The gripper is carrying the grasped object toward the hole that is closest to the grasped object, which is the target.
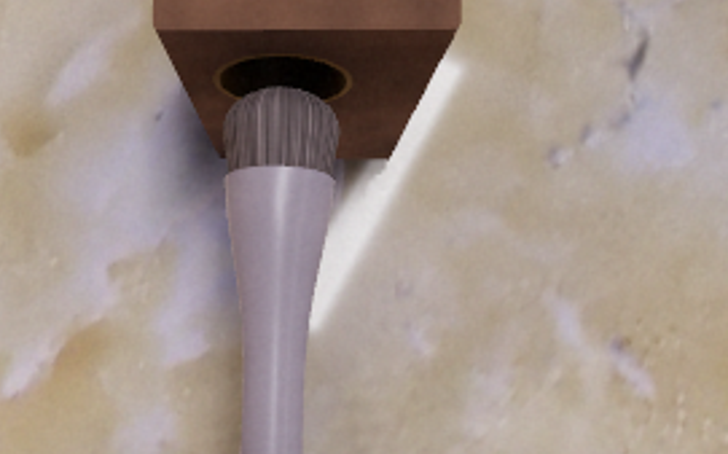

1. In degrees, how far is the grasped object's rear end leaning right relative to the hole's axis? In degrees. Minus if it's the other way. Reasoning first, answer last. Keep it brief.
Leading end at x=282, y=92
30 mm back along its center line: x=276, y=296
If it were straight, that would be at x=277, y=297
The difference has a component of 1.7 px left
At about 7.04 px/mm, that's 1.7 / 7.04 = 0.2 mm
Its rear end leans asin(0.2 / 30) = 0° that way
So: 0
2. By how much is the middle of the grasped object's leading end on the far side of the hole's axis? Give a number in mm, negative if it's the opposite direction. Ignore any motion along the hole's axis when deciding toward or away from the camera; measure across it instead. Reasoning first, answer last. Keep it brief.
Leading end at x=282, y=92, hole at x=282, y=83
Gap along the axis ≈ 2.3 mm
Pushed straight in, it lands at x=282, y=77
Its miss has a component of 5.3 px closer to the camera
Scale that way ≈ 2.98 px/mm
Offset = 5.3 / 2.98 = 1.8 mm
So: -1.8
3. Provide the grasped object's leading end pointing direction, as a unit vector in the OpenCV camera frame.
[0.03, -1.00, 0.09]
